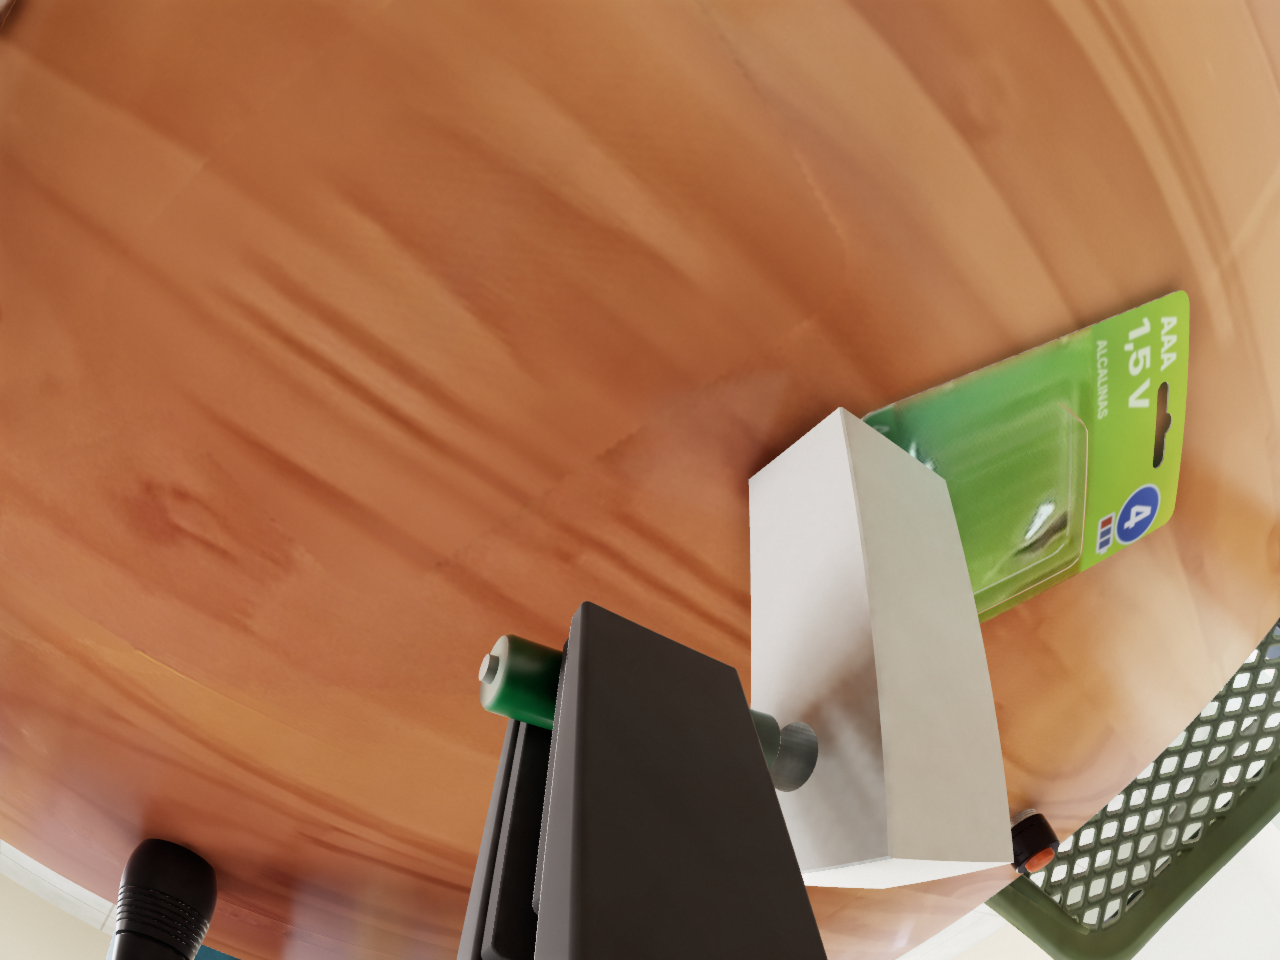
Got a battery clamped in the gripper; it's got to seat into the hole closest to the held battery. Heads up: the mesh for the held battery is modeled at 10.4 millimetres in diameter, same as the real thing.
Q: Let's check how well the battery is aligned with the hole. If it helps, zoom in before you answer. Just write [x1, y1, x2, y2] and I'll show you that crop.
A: [730, 680, 860, 810]
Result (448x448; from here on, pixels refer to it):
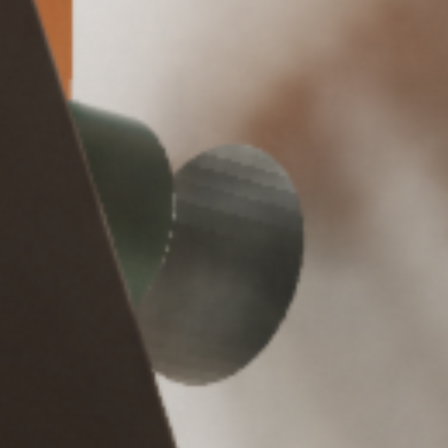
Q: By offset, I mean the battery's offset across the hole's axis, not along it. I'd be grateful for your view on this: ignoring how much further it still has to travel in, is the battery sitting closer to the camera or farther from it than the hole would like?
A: farther
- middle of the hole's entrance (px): [212, 264]
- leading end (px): [104, 227]
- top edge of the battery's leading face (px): [134, 117]
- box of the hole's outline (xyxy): [126, 144, 304, 385]
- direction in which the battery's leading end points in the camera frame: [0.85, 0.39, 0.35]
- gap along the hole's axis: 6.2 mm
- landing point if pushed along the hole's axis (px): [203, 253]
